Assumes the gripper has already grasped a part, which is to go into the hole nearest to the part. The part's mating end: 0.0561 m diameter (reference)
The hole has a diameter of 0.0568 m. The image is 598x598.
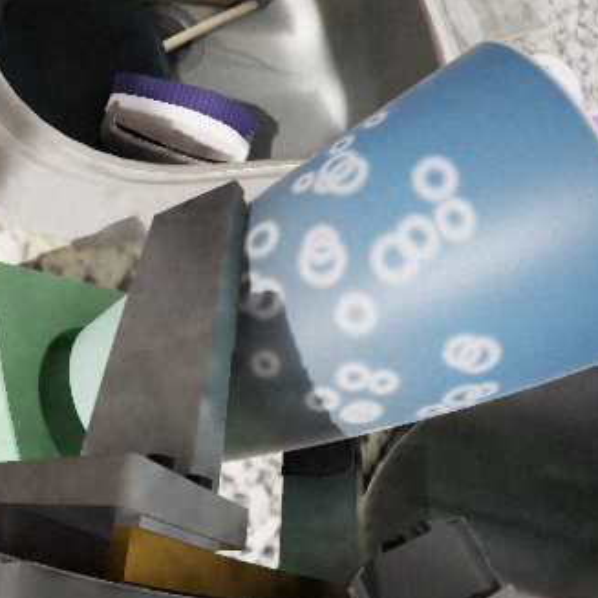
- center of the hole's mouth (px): (103, 406)
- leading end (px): (125, 398)
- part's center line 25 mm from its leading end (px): (185, 371)
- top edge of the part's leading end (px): (95, 325)
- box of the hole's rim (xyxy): [38, 327, 156, 489]
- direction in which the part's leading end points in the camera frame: [-0.83, 0.41, 0.38]
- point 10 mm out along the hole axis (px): (126, 398)
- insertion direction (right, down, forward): [-0.84, 0.37, 0.40]
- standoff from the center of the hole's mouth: 7 mm
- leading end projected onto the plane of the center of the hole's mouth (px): (109, 403)
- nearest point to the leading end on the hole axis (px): (119, 400)
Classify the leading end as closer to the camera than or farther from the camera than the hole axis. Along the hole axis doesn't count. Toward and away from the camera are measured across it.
farther
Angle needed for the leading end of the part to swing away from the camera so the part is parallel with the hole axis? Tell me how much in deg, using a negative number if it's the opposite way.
+1
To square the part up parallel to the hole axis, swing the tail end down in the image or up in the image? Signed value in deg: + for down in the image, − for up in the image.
+2
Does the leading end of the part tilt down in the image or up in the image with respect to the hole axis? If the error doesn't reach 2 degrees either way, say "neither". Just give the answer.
down
